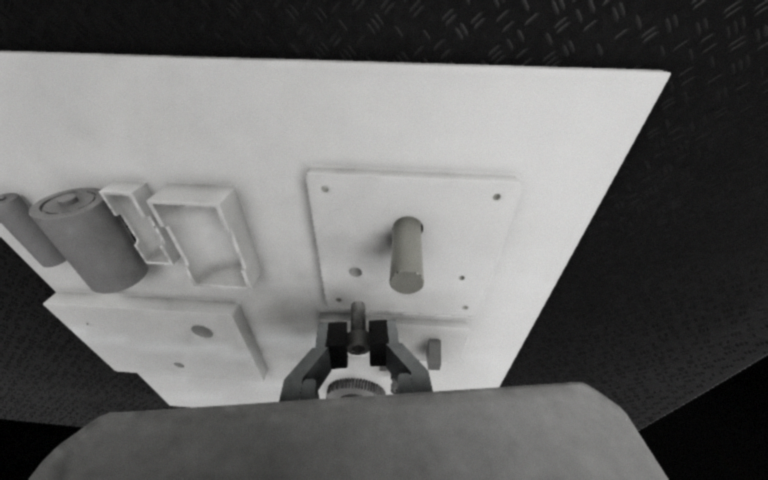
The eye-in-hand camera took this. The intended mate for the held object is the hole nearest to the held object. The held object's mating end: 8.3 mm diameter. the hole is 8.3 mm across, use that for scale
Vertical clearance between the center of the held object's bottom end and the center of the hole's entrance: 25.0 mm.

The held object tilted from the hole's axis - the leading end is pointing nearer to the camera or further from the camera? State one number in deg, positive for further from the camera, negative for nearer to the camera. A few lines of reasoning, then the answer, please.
Leading end at (358, 305)
20 mm back along its center line: (358, 335)
If it were straight, that would be at (353, 334)
The difference has a component of 0.4 px further from the camera
At about 1.05 px/mm, that's 0.4 / 1.05 = 0.4 mm
Its back end leans asin(0.4 / 20) = 1° that way, so its leading end points nearer to the camera
Answer: -1

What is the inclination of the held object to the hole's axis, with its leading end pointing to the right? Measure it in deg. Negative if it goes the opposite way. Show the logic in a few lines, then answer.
Leading end at (358, 305)
20 mm back along its center line: (358, 335)
If it were straight, that would be at (353, 334)
The difference has a component of 5.1 px to the right
At about 1.84 px/mm, that's 5.1 / 1.84 = 2.8 mm
Its back end leans asin(2.8 / 20) = 8° that way, so its leading end points to the left
Answer: -8

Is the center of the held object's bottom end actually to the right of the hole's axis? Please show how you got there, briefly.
Leading end at (358, 305), hole at (355, 272)
Gap along the axis ≈ 25.0 mm
Pushed straight in, it lands at (363, 275)
Its miss has a component of 8.1 px to the right
Scale that way ≈ 1.52 px/mm
Offset = 8.1 / 1.52 = 5.3 mm
Answer: yes
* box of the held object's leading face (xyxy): [351, 300, 365, 309]
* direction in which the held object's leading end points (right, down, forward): [-0.07, -0.66, 0.75]
